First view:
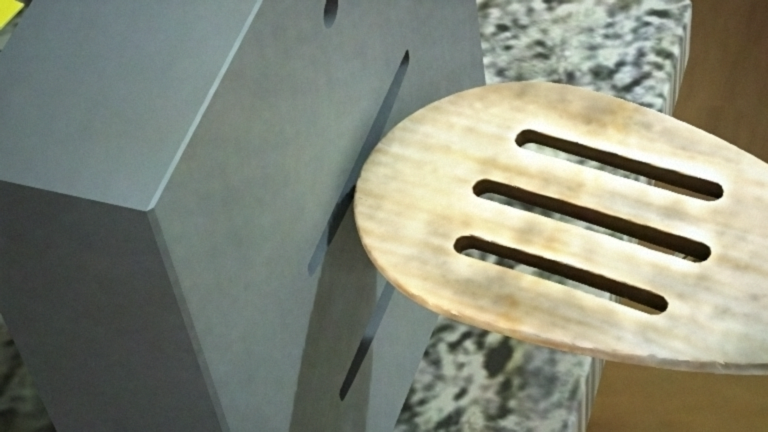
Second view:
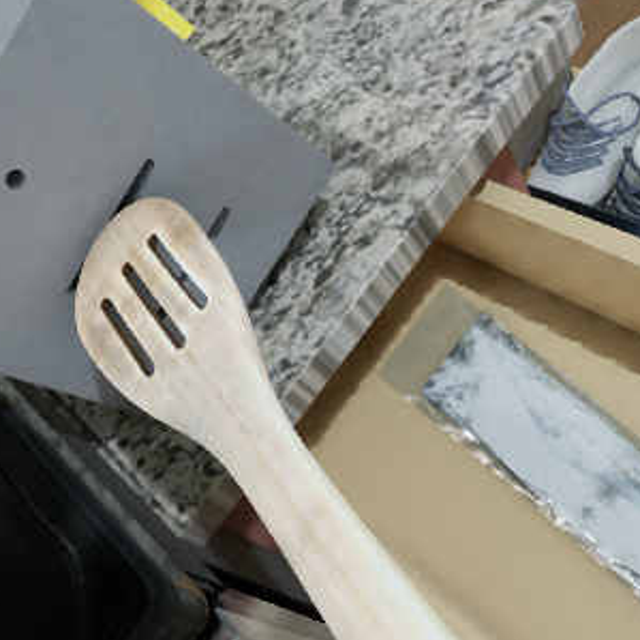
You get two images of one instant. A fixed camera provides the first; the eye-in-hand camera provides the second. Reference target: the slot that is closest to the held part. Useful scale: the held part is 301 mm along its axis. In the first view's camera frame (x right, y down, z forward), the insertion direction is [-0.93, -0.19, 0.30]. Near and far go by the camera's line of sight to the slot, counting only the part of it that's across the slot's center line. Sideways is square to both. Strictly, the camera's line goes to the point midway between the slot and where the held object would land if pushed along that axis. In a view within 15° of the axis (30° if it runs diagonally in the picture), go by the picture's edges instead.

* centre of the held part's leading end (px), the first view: (369, 160)
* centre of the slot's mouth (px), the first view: (361, 163)
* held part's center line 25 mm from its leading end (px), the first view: (485, 193)
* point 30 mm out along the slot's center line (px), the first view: (507, 192)
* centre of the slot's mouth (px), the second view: (112, 229)
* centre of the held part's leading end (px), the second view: (104, 233)
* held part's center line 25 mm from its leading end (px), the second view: (129, 269)
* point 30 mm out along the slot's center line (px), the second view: (153, 265)
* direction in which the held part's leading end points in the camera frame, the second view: [-0.45, -0.59, 0.67]
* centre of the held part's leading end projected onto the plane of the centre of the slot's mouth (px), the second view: (100, 230)
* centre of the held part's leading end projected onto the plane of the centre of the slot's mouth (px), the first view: (354, 157)
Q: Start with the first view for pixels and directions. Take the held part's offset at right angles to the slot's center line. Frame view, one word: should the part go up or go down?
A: down
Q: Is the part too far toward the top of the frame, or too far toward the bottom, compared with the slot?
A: Too far toward the top
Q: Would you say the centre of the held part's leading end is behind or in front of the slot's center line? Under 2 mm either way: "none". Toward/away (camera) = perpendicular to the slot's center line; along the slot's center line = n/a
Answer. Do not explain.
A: in front
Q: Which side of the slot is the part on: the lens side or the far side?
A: the lens side
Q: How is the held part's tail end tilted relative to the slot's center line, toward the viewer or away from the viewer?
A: toward
